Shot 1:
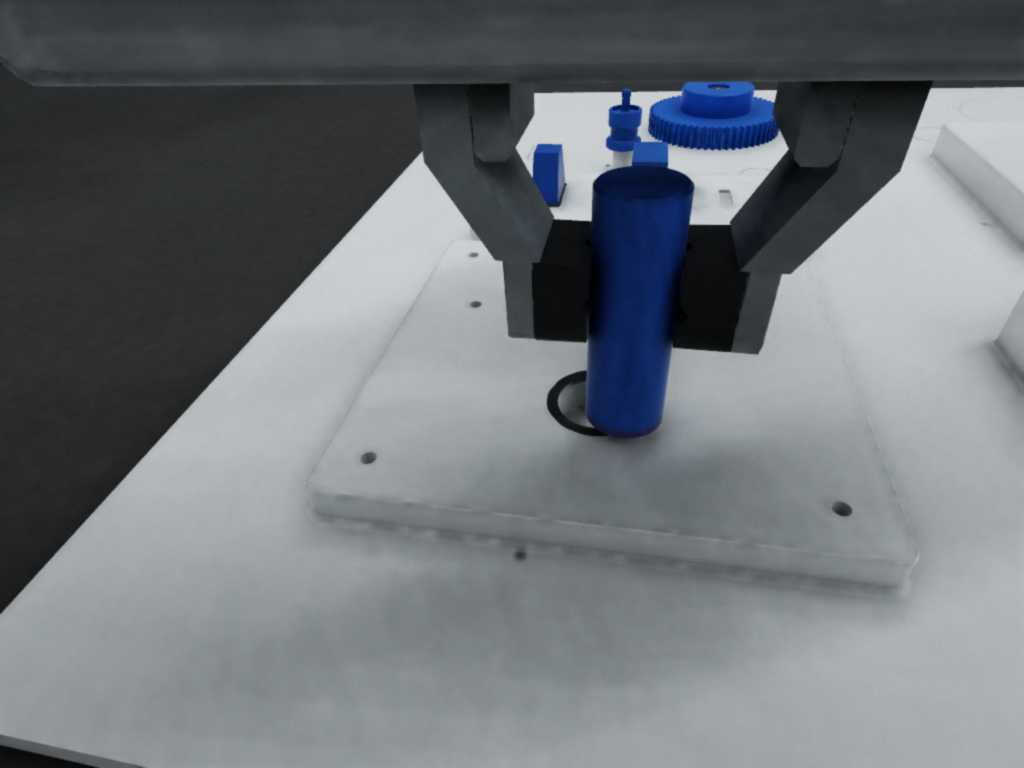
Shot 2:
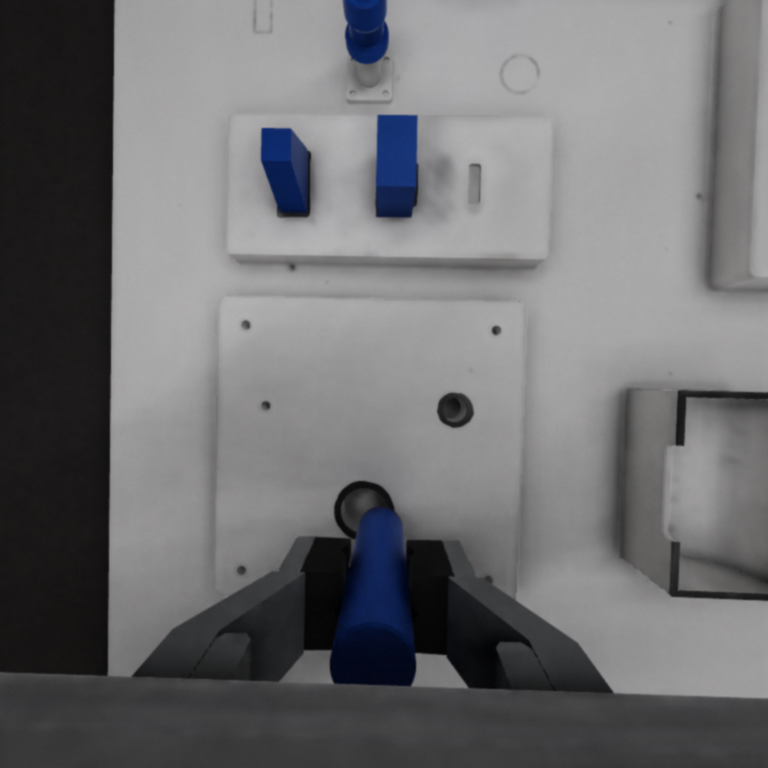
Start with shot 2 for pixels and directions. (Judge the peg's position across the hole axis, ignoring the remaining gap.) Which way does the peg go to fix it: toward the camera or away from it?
Toward the camera, 4.5 mm.
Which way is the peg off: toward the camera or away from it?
Away from the camera, 4.5 mm.
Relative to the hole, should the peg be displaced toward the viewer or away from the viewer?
Toward the viewer
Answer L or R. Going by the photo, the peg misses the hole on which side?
R
